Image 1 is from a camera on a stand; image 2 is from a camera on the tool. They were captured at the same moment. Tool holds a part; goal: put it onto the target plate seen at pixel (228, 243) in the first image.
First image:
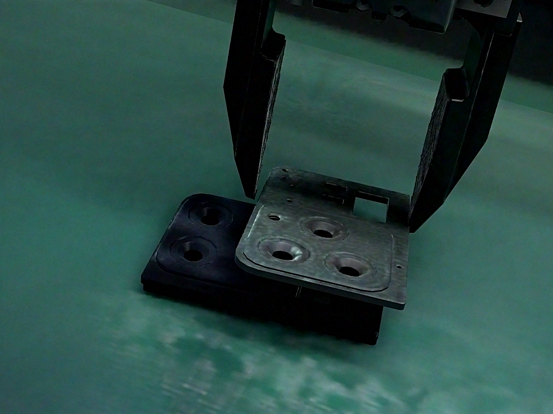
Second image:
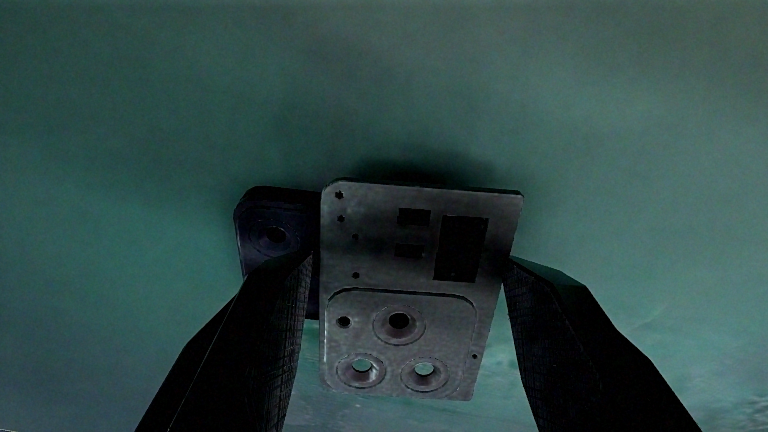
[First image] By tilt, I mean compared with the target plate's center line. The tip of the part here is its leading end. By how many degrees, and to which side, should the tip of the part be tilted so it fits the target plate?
3° to the right

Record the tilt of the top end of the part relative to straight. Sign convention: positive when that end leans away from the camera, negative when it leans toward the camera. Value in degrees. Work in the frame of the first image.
10°

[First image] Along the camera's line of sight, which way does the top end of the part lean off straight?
Away from the camera

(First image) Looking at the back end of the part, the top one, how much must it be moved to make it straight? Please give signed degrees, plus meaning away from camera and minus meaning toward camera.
-10°

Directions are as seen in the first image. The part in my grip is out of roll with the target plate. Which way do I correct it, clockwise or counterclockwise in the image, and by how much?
Clockwise, by 2°.

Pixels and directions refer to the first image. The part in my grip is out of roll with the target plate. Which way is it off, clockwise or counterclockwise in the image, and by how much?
Counterclockwise, by 2°.

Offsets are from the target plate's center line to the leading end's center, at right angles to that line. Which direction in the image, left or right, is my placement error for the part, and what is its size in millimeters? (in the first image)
Right, 31.9 mm
